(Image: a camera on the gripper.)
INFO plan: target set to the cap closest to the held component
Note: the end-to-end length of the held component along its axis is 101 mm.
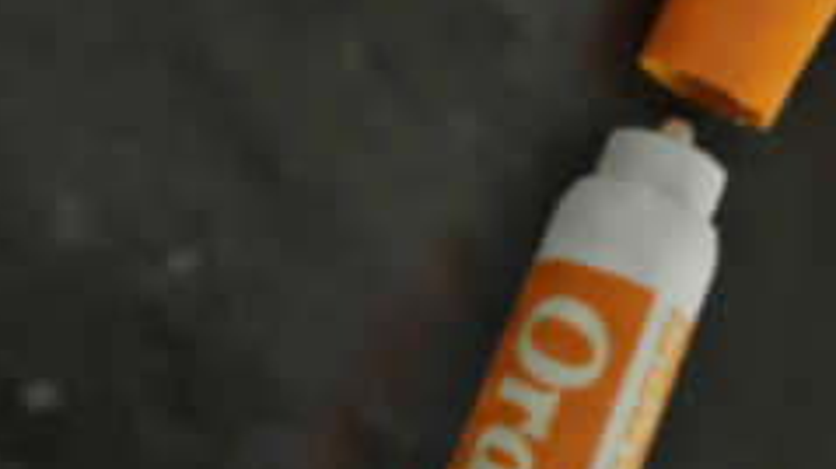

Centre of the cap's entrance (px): (704, 93)
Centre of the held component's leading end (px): (681, 122)
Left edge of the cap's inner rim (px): (645, 63)
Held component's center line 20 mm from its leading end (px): (612, 300)
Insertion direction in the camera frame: [0.45, -0.89, 0.11]
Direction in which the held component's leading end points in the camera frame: [0.34, -0.89, 0.31]
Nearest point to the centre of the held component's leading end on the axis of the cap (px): (687, 126)
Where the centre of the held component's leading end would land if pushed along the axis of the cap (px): (698, 89)
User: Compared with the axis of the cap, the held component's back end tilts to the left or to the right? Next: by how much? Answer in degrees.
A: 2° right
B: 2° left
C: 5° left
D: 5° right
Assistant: D
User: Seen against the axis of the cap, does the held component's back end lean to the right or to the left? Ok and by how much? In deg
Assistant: 5° right
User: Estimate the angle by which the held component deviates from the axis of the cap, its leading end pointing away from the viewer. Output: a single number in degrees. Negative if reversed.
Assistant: 12
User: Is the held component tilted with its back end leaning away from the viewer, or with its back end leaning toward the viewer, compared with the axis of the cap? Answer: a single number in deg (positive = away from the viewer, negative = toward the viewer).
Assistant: -12
